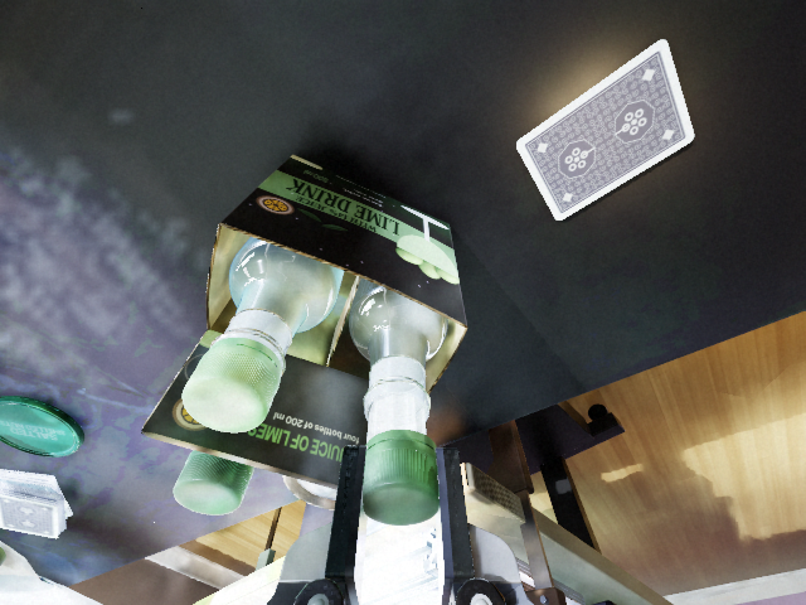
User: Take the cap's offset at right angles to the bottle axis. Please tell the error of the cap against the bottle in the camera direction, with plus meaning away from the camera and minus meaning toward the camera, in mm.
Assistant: +1.8 mm

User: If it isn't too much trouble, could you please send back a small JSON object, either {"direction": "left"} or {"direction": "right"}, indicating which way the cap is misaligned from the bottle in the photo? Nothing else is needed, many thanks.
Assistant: {"direction": "right"}

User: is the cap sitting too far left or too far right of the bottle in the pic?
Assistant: too far right

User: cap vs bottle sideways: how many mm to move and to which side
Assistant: 1.6 mm, left
